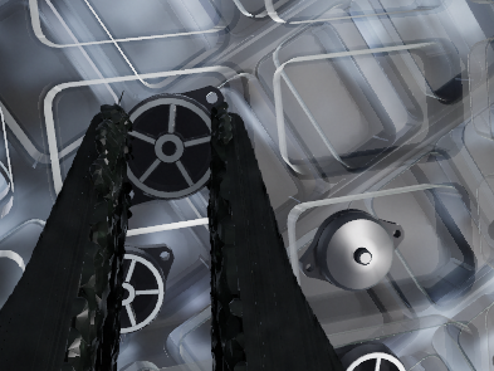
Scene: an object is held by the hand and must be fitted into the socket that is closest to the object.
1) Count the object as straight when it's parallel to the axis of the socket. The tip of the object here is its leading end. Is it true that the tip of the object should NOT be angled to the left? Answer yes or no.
no
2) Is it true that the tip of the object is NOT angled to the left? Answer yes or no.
yes
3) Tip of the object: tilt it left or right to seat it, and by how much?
Left by 9°
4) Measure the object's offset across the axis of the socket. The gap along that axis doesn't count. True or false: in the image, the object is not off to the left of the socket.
True
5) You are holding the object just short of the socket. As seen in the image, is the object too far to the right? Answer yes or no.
Yes
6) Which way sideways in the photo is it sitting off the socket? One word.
right
